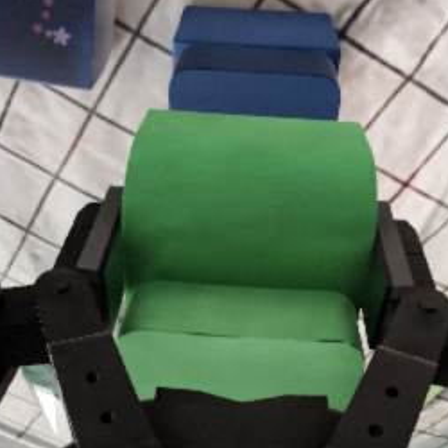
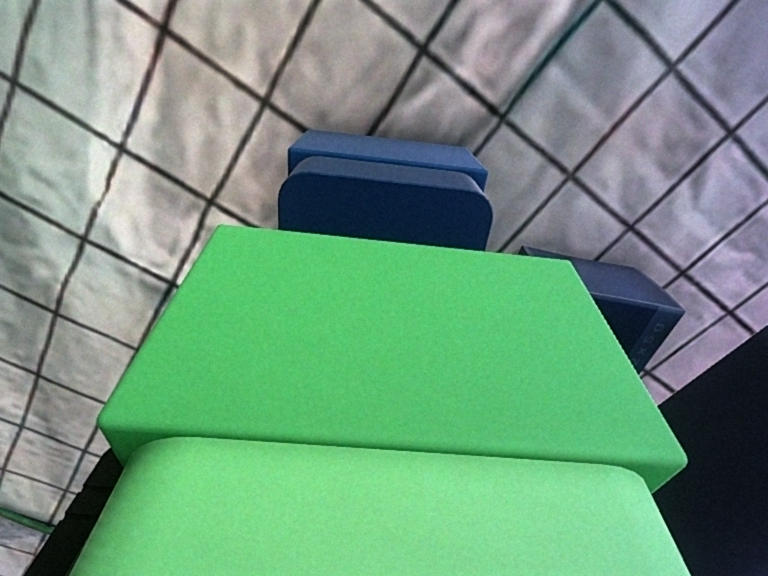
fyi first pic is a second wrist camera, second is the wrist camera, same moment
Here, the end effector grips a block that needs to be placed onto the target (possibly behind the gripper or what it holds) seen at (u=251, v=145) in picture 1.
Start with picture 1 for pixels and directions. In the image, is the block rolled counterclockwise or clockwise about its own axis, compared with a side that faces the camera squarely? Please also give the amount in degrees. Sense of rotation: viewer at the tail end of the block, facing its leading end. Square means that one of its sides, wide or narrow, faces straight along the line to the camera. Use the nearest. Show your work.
Across its leading end, its midline runs from [147, 201] to [348, 214]
Square to the camera, that would run from [147, 203] to [348, 212]
So it's rolled about 2° clockwise
Answer: Clockwise, 2 deg

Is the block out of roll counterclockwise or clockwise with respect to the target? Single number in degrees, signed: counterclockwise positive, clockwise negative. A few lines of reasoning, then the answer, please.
Across its leading end, its midline runs from [147, 201] to [348, 214]
Matched to the target, that would run from [147, 201] to [348, 213]
So it's rolled about 0°
Answer: 0

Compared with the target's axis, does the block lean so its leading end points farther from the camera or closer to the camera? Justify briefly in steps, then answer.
If it were straight, the block would be seen about 40° from end-on
It's seen about 30° from end-on
Its tail end leans 40 - 30 = 10° closer to the camera, so its leading end points farther from the camera
Answer: Farther

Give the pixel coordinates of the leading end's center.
[247, 209]

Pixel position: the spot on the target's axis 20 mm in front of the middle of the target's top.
[250, 179]

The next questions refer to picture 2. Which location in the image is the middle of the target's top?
[378, 279]

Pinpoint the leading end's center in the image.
[379, 358]

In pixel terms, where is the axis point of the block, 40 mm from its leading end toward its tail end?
[375, 569]

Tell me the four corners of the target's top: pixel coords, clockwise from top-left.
[275, 166], [502, 192], [456, 364], [279, 349]

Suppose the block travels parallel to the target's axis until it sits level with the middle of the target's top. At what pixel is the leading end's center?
[380, 280]

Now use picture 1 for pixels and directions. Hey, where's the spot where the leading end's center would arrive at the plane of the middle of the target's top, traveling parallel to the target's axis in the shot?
[250, 144]

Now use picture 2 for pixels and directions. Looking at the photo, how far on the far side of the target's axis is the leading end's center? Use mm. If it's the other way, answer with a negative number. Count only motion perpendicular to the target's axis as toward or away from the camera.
0.4
